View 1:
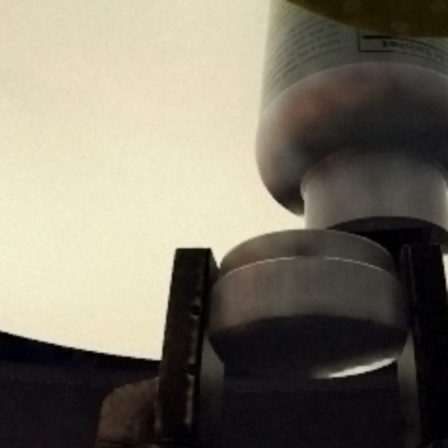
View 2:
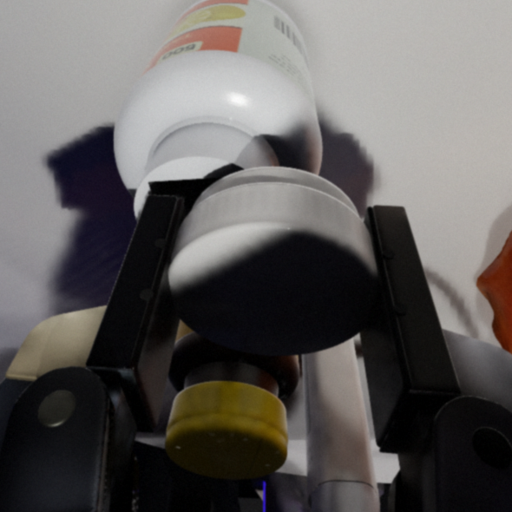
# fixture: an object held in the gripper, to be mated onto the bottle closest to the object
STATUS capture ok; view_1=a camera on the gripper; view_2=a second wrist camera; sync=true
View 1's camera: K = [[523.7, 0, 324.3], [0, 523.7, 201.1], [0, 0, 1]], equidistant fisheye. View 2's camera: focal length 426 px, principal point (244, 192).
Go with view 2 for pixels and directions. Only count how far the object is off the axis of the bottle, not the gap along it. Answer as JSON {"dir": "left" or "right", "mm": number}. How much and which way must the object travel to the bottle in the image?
{"dir": "left", "mm": 15.2}

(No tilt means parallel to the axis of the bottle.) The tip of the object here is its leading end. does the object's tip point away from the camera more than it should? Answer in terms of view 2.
no

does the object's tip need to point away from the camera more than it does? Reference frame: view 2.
yes

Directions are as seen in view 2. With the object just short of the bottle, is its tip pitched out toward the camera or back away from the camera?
Out toward the camera
